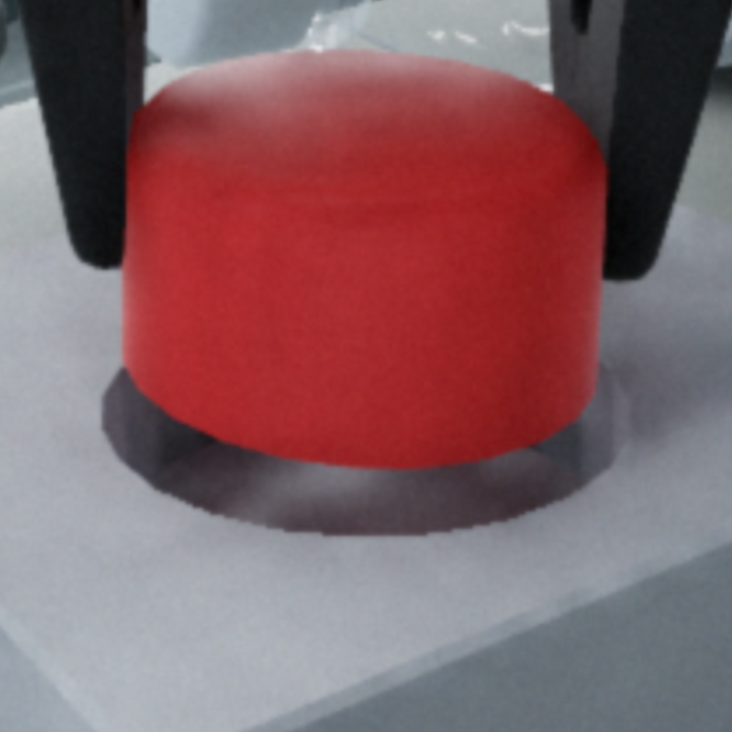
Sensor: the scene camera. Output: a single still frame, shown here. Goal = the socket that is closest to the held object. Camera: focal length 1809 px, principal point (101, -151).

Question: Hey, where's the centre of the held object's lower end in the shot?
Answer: (355, 347)
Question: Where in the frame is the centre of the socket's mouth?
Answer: (360, 399)
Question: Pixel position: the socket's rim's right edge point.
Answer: (629, 398)
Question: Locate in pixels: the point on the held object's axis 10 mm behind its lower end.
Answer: (358, 200)
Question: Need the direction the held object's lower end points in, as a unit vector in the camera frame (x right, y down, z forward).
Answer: [0.00, 0.98, 0.18]
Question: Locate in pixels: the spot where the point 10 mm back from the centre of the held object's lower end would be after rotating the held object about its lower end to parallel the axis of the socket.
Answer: (349, 198)
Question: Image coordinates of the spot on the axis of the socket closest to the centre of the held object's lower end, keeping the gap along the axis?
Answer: (358, 351)
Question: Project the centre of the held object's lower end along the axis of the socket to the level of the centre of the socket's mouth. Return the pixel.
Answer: (357, 395)
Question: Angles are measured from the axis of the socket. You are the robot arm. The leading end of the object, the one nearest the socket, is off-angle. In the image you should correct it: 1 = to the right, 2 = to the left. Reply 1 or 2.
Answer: 1
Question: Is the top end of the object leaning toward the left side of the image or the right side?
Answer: Right side
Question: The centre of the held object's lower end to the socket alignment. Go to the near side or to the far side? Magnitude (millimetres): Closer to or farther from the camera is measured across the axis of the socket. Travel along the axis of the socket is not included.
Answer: 0.6 mm to the near side
